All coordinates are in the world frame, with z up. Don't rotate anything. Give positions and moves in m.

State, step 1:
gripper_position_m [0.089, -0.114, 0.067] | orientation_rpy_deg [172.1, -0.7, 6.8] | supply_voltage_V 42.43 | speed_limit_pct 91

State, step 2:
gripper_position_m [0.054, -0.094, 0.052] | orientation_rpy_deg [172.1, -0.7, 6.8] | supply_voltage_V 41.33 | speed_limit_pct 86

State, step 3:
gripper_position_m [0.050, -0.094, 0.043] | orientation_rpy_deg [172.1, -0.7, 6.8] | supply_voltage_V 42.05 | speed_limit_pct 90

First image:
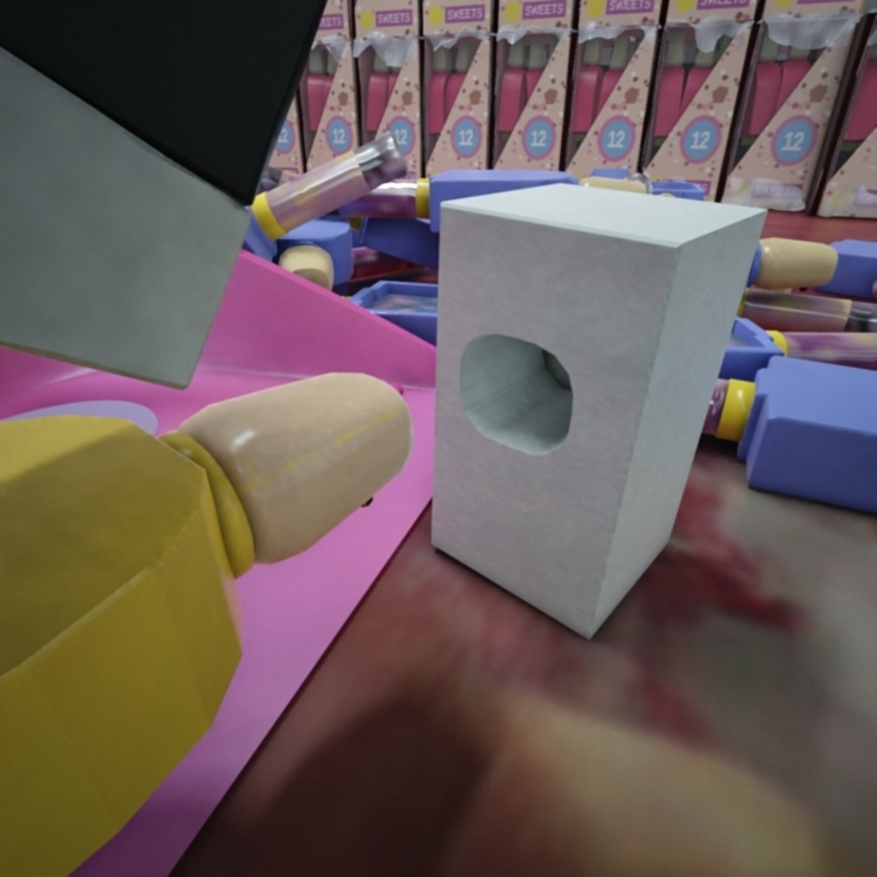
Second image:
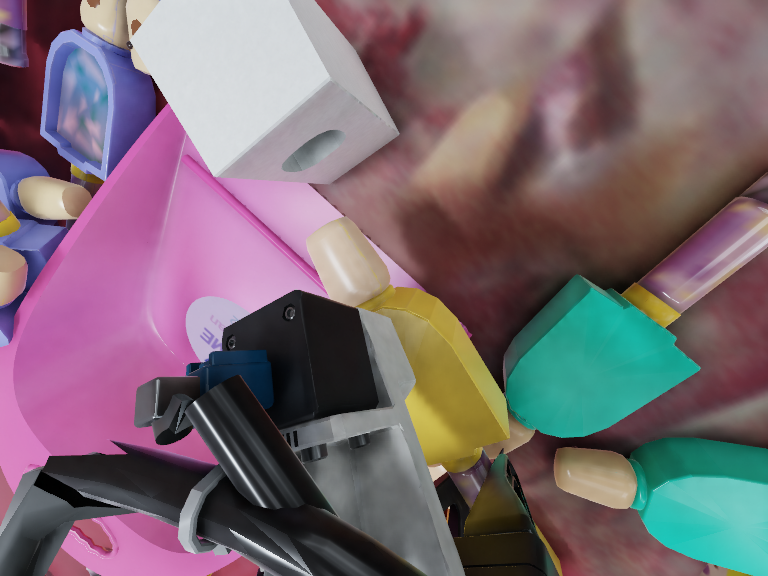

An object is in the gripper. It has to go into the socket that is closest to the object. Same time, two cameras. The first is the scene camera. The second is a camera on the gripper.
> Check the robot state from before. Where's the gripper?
[0.050, -0.094, 0.043]

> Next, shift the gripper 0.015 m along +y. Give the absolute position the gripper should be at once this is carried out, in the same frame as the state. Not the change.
[0.050, -0.079, 0.043]

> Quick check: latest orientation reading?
[172.1, -0.7, 6.8]
